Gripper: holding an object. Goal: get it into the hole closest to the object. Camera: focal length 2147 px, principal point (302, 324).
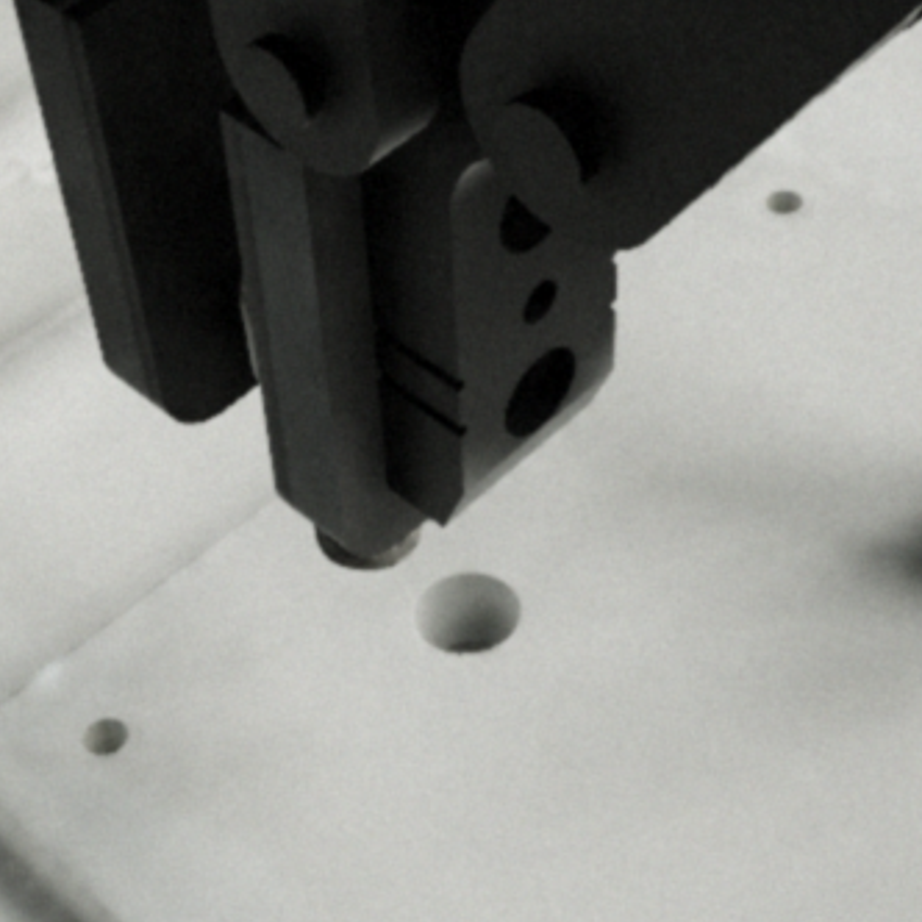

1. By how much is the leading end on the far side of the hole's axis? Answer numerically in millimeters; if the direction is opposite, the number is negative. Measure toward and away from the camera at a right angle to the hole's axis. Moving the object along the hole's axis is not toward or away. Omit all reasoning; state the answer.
-7.6
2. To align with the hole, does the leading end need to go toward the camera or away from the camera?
away
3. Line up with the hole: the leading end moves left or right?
right
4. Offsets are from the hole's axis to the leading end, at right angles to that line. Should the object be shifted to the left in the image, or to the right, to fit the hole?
It should be shifted to the right.
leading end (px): (369, 532)
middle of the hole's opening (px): (466, 611)
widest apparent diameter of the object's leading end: 107 px
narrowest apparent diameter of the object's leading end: 84 px
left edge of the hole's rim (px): (414, 617)
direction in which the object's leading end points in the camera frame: [0.11, 0.68, 0.72]
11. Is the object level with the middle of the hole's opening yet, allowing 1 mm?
no
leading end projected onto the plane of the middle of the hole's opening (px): (391, 690)
